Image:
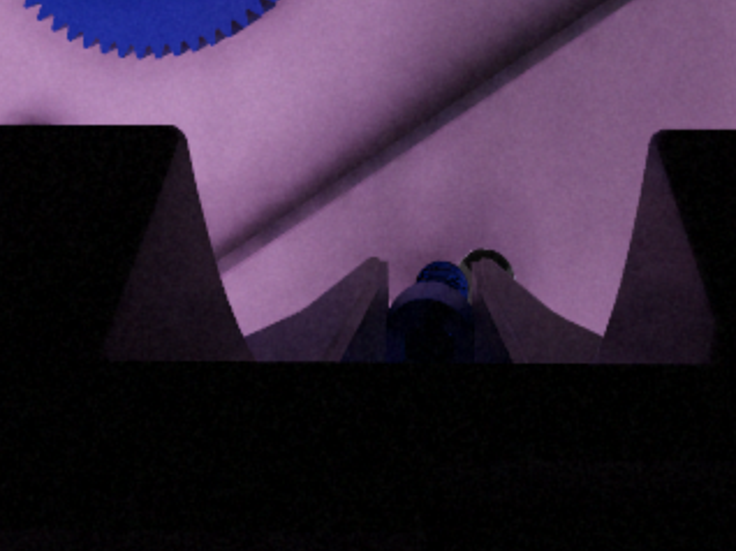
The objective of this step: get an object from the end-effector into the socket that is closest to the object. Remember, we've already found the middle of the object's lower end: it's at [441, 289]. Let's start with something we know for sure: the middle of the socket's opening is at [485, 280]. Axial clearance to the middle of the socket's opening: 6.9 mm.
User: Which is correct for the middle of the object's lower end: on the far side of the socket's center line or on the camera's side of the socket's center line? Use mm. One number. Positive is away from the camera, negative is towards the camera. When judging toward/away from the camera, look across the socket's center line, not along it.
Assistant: -0.2

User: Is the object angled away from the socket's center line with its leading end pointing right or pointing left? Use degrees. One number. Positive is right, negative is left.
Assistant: +1

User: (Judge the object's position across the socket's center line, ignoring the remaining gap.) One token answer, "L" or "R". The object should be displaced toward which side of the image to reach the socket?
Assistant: R

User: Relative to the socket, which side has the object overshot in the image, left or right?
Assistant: Left
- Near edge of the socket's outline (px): [488, 250]
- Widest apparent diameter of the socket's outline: 61 px
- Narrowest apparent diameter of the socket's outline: 57 px
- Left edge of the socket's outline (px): [456, 275]
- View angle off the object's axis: 16 degrees
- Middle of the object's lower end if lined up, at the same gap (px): [483, 298]
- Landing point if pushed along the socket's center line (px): [444, 272]
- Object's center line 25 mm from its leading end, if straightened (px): [428, 366]
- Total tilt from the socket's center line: 5 degrees
